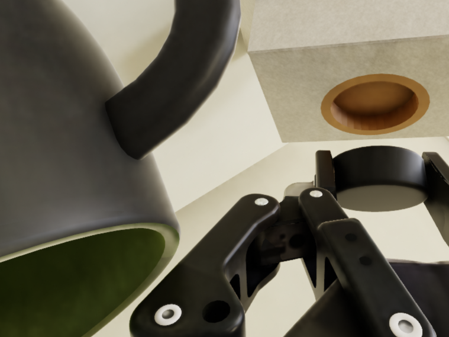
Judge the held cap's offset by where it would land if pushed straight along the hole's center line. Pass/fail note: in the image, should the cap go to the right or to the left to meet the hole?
To the right
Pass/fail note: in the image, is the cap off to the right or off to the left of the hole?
Off to the left
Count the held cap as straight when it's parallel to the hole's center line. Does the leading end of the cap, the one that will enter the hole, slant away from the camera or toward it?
toward
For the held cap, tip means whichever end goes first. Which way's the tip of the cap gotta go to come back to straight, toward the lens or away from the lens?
Away
